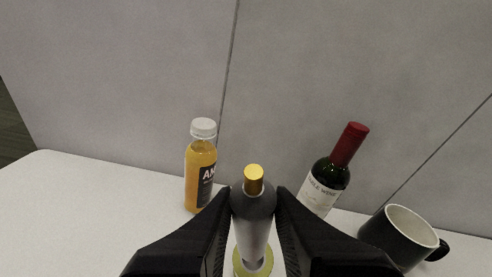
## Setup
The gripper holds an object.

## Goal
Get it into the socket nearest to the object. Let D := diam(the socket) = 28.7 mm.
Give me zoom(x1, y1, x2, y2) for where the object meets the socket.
zoom(190, 157, 310, 277)
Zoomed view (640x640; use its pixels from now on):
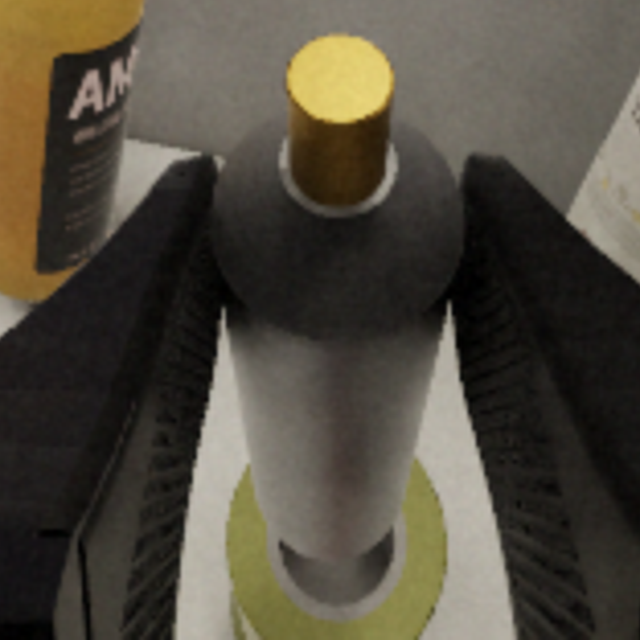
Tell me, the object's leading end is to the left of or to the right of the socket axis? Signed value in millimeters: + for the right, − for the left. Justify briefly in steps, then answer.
Leading end at (329, 471), socket at (336, 534)
Gap along the axis ≈ 80.8 mm
Pushed straight in, it lands at (322, 566)
Its miss has a component of 14.3 px to the left
Scale that way ≈ 4.09 px/mm
Offset = 14.3 / 4.09 = 3.5 mm
Final answer: -3.5
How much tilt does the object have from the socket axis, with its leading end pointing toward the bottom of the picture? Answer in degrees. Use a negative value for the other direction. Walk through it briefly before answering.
Leading end at (329, 471)
50 mm back along its center line: (332, 371)
If it were straight, that would be at (336, 372)
The difference has a component of 1.3 px toward the top of the picture
At about 7.25 px/mm, that's 1.3 / 7.25 = 0.2 mm
Its rear end leans asin(0.2 / 50) = 0° that way
Final answer: 0
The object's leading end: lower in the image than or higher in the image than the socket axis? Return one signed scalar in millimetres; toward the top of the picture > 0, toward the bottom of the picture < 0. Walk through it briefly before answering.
Leading end at (329, 471), socket at (336, 534)
Gap along the axis ≈ 80.8 mm
Pushed straight in, it lands at (322, 566)
Its miss has a component of 32.0 px toward the bottom of the picture
Scale that way ≈ 4.85 px/mm
Offset = 32.0 / 4.85 = 6.6 mm
Final answer: -6.6
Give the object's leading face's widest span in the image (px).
173 px
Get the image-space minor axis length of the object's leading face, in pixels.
153 px
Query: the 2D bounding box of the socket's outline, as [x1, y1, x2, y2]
[278, 469, 394, 605]
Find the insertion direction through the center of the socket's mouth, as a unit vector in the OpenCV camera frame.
[0.00, 0.71, 0.71]
